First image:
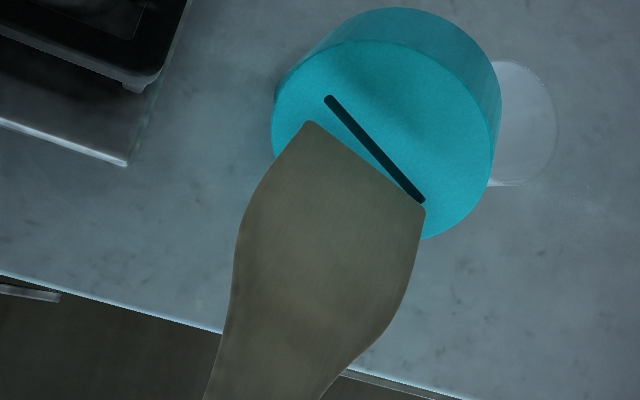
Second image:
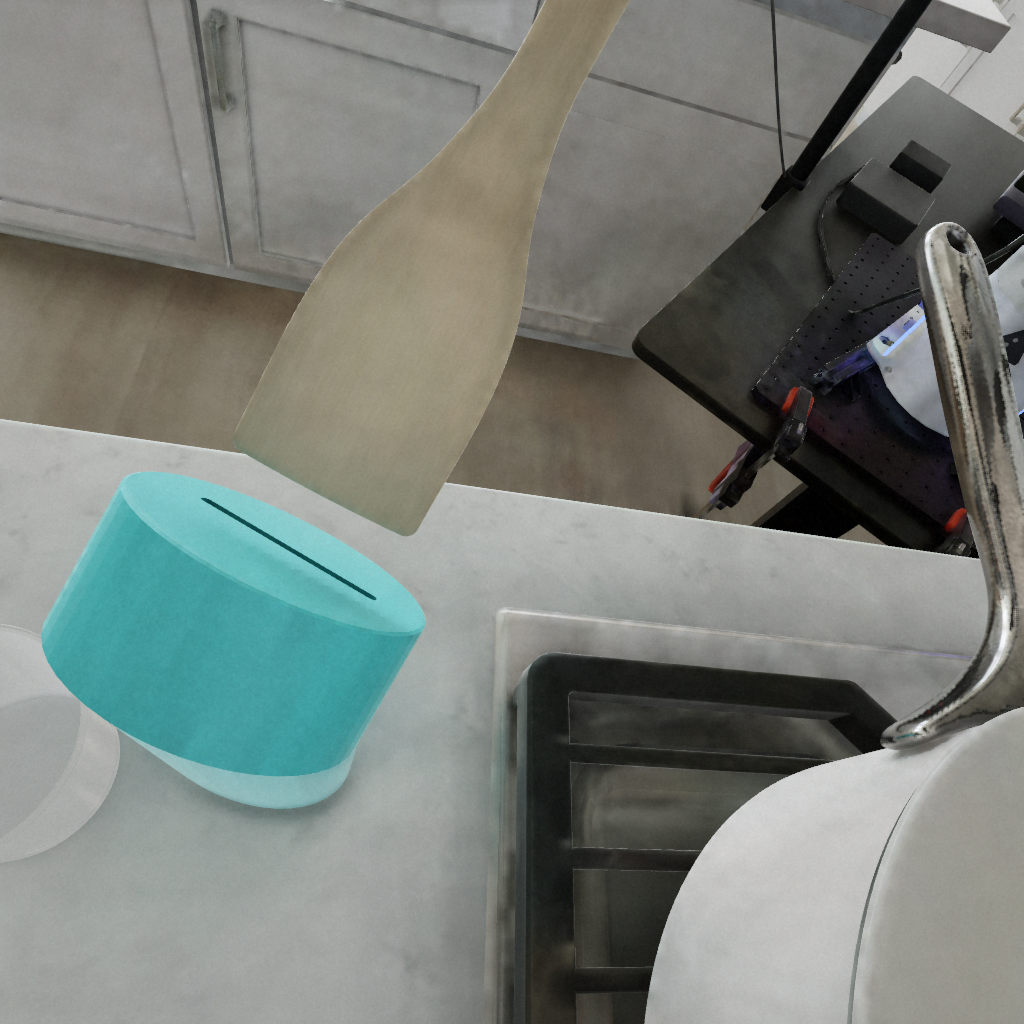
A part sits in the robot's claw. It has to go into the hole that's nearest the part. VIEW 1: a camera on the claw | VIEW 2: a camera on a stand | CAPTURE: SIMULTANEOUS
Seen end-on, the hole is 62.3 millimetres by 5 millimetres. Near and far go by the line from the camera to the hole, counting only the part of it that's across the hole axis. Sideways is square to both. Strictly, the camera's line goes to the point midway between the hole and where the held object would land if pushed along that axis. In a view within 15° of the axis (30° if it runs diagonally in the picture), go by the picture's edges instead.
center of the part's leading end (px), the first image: [368, 164]
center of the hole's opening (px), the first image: [375, 150]
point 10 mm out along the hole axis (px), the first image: [369, 162]
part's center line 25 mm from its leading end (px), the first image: [351, 198]
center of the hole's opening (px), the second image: [288, 548]
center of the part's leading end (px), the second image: [320, 495]
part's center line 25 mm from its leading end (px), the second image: [360, 422]
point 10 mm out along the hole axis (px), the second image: [304, 520]
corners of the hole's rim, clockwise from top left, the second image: [198, 497], [206, 497], [378, 598], [374, 601]
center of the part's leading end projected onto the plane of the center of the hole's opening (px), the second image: [288, 552]
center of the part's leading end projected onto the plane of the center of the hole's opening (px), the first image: [380, 142]

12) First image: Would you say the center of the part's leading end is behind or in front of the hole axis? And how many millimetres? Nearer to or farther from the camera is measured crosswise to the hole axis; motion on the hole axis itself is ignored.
in front, 5 mm

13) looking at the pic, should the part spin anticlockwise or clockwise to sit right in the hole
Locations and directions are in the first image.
clockwise

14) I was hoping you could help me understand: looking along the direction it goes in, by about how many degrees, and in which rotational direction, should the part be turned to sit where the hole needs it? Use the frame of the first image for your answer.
10° clockwise

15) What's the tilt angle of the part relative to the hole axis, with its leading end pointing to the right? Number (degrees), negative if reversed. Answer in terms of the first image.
-1

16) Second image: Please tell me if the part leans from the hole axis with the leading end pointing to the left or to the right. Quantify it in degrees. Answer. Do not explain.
right, 1 degree
